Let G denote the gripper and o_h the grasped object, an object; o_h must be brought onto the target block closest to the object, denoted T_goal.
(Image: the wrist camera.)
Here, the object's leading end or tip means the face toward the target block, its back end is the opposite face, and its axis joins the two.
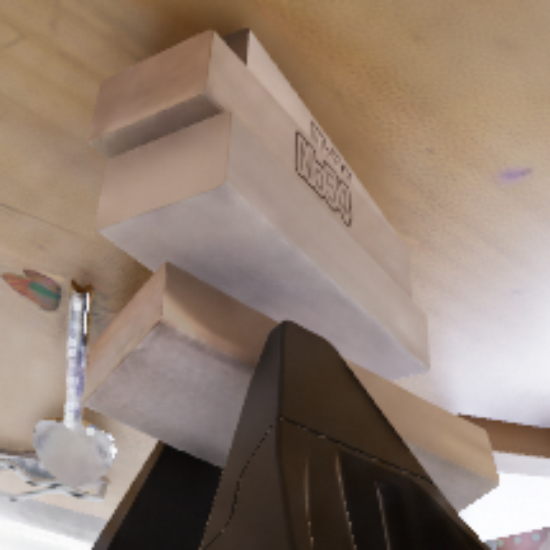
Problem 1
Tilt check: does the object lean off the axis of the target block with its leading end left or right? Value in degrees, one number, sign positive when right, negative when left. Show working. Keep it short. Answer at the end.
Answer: Leading end at (303, 393)
10 mm back along its center line: (306, 435)
If it were straight, that would be at (302, 445)
The difference has a component of 4.1 px right
At about 5.66 px/mm, that's 4.1 / 5.66 = 0.7 mm
Its back end leans asin(0.7 / 10) = 4° that way, so its leading end points left
=> -4
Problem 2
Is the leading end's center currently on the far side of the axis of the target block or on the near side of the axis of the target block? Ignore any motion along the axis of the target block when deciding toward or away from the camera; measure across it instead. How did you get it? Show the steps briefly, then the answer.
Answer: Leading end at (303, 393), target block at (286, 314)
Gap along the axis ≈ 11.1 mm
Pushed straight on, it lands at (304, 340)
Its miss has a component of 25.1 px to the far side
Scale that way ≈ 2.4 px/mm
Offset = 25.1 / 2.4 = 10.5 mm
=> far side
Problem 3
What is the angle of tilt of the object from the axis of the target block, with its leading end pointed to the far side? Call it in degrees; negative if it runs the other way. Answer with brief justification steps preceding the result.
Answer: If it were straight, the object would be seen about 68° from end-on
It's seen about 48° from end-on
Its back end leans 68 - 48 = 20° to the near side, so its leading end points to the far side
=> 20
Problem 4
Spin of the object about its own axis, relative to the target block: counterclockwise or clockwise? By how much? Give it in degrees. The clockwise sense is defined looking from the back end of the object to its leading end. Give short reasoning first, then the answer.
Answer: Across its leading end, its midline runs from (126, 303) to (443, 459)
Matched to the target block, that would run from (182, 261) to (391, 487)
So it's rolled about 20° counterclockwise
=> 20° counterclockwise
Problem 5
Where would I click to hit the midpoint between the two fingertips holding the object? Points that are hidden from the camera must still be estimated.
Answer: (249, 373)
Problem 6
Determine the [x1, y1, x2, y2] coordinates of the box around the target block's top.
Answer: [89, 182, 433, 395]
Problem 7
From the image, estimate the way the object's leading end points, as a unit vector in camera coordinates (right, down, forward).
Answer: [-0.04, -0.54, 0.84]
